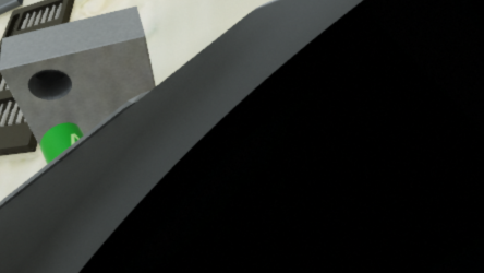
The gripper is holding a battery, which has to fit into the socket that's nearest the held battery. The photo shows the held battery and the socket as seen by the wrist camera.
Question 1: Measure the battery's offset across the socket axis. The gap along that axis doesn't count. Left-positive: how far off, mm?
-3.0 mm
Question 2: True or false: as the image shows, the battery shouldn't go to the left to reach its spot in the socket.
False
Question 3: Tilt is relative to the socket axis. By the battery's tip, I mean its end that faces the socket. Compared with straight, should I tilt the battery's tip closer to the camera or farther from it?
Closer to the camera.
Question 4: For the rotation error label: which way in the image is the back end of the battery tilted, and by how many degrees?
Right, 19°
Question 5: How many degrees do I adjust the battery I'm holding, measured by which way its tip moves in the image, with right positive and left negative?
19°
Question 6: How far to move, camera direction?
7.7 mm away from the camera.
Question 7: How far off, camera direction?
7.7 mm too close to the camera.
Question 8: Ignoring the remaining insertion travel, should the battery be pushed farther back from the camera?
Yes.
